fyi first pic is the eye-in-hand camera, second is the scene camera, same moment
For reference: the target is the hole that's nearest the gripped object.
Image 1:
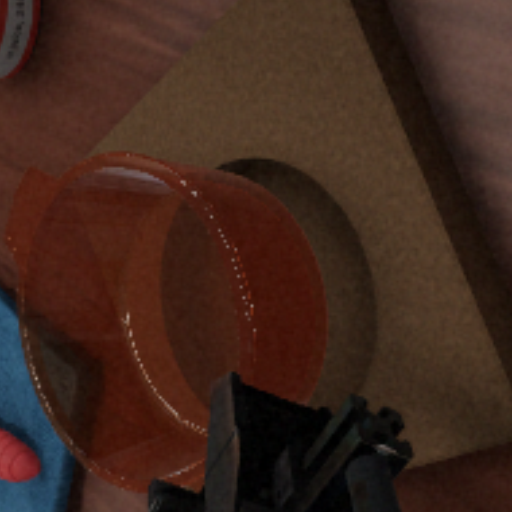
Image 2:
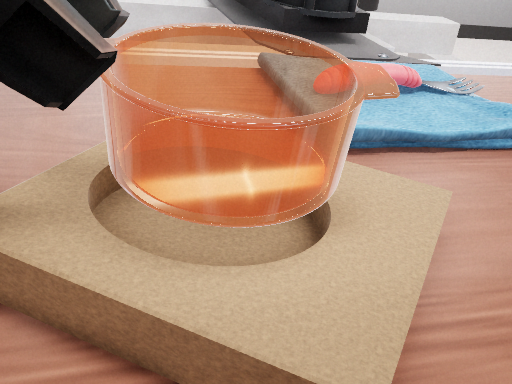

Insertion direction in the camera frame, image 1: [0.66, -0.18, 0.73]
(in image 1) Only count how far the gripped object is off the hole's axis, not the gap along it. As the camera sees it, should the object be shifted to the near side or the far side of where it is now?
the near side
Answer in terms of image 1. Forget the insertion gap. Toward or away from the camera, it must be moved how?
Toward the camera
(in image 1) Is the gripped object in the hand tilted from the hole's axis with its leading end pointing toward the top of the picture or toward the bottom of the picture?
Down
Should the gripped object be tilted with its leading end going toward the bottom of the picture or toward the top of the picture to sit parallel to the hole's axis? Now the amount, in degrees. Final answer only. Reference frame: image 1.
2° up
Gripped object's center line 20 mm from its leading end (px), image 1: x=167, y=320
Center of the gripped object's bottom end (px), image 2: x=225, y=164
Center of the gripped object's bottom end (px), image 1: x=215, y=313
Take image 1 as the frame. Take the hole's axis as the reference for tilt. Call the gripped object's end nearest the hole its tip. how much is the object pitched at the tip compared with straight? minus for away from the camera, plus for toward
-5°
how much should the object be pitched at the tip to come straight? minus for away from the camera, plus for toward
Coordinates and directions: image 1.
+5°
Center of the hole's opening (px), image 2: x=212, y=195
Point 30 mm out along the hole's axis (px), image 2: x=220, y=118
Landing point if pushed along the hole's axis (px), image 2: x=222, y=192
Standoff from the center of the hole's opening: 11.5 mm
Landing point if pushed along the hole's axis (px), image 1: x=242, y=307
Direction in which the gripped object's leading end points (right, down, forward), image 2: [-0.11, 0.84, 0.53]
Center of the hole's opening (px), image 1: x=254, y=306
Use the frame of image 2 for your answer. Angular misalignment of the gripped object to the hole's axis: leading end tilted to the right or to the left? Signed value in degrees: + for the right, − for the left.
1
